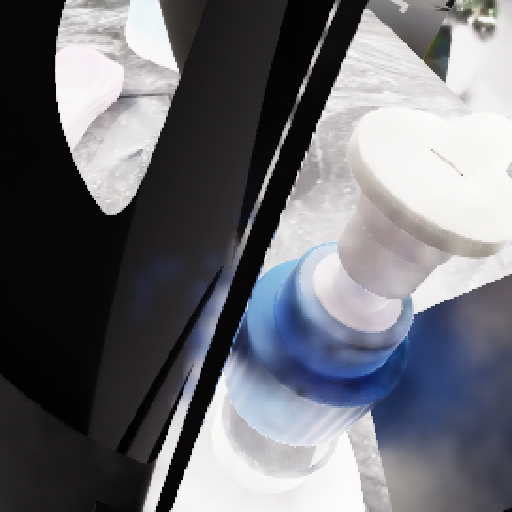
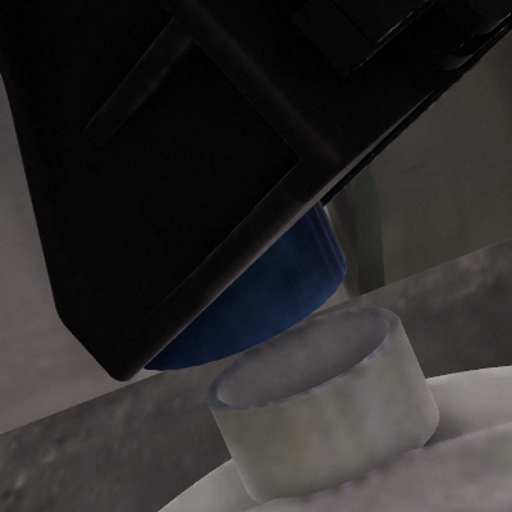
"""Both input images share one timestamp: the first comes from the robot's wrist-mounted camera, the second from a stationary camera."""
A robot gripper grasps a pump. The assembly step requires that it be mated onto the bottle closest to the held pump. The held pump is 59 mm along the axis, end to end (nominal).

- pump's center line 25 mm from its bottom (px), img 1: (343, 311)
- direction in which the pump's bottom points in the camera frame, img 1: [-0.28, 0.52, 0.81]

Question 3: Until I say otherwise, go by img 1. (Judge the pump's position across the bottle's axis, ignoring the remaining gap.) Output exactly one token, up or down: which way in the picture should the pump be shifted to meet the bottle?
down
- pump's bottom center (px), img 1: (296, 377)
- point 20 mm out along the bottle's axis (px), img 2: (241, 218)
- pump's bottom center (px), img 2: (239, 313)
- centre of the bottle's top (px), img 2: (302, 357)
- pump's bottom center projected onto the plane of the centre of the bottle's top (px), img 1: (285, 392)
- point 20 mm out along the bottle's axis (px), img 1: (315, 379)
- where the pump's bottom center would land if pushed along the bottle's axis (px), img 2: (261, 364)

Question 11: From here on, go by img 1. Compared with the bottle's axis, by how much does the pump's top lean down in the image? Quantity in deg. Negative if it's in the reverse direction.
0
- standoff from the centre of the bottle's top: 7.5 mm
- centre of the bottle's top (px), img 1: (283, 418)
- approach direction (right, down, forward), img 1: [-0.28, 0.51, 0.81]
